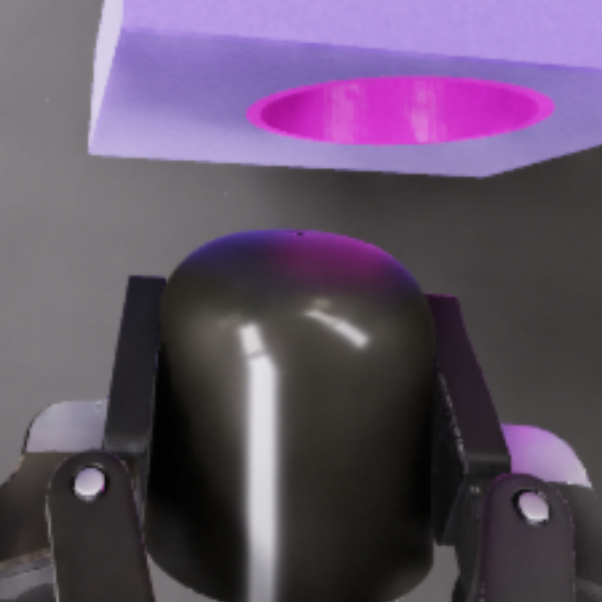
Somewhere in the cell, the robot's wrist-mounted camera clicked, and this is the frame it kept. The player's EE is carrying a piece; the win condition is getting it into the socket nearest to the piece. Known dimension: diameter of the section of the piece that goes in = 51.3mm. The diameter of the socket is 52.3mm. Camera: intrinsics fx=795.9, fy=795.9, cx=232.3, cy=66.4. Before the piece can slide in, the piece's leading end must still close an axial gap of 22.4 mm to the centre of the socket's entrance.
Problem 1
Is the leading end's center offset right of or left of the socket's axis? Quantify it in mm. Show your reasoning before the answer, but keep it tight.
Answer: Leading end at (296, 232), socket at (394, 116)
Gap along the axis ≈ 22.4 mm
Pushed straight in, it lands at (296, 115)
Its miss has a component of 98.2 px left
Scale that way ≈ 5.21 px/mm
Offset = 98.2 / 5.21 = 18.8 mm
=> 18.8 mm left

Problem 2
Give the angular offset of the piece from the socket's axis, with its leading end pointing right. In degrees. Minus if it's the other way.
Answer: 3

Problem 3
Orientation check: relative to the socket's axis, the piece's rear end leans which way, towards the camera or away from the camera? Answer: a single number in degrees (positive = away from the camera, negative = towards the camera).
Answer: 11
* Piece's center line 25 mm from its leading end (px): (291, 370)
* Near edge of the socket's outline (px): (403, 80)
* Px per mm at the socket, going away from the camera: 1.2
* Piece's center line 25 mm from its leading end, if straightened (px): (297, 376)
